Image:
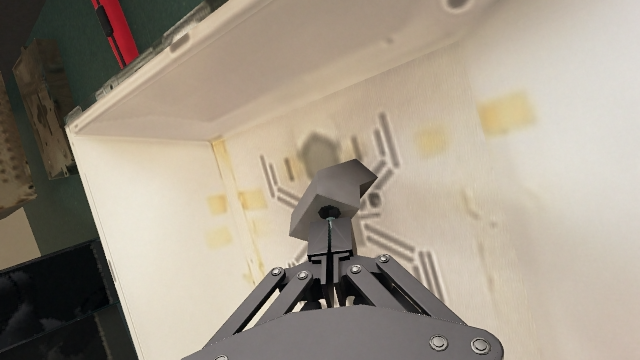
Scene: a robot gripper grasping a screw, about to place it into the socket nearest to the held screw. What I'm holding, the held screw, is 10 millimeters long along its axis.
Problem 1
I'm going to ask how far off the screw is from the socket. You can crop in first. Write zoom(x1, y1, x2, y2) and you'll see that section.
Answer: zoom(280, 170, 380, 270)
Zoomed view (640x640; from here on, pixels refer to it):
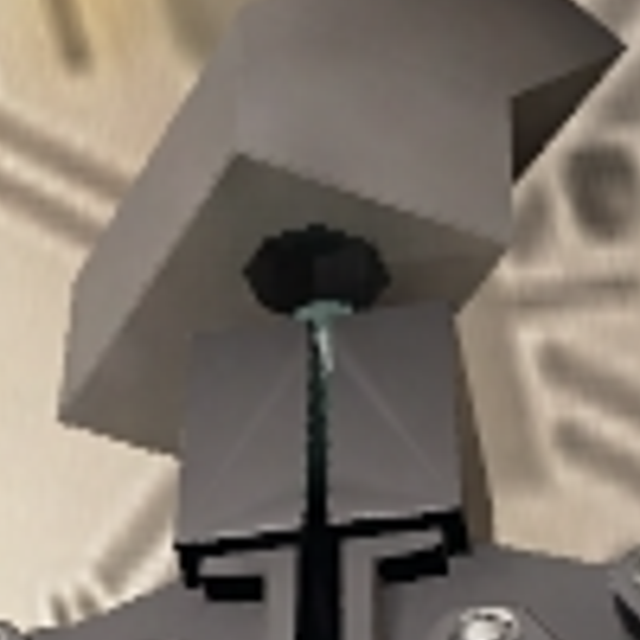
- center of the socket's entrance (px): (317, 275)
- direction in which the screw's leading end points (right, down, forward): [-0.10, -0.74, 0.67]
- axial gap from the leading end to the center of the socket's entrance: 1.0 mm

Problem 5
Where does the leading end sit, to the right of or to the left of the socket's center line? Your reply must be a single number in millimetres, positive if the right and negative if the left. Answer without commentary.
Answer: 0.4

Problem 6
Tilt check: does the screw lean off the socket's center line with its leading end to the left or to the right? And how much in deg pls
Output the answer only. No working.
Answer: left, 8°

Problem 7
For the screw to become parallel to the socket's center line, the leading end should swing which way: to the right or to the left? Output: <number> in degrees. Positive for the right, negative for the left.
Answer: 8

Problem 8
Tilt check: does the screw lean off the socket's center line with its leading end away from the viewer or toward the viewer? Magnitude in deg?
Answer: Unclear from this view: probably between 24° toward and 6° away. A closer look or another angle would help.

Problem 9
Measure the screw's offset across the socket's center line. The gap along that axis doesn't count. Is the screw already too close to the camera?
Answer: No

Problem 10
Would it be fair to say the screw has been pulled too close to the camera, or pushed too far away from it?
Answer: pushed
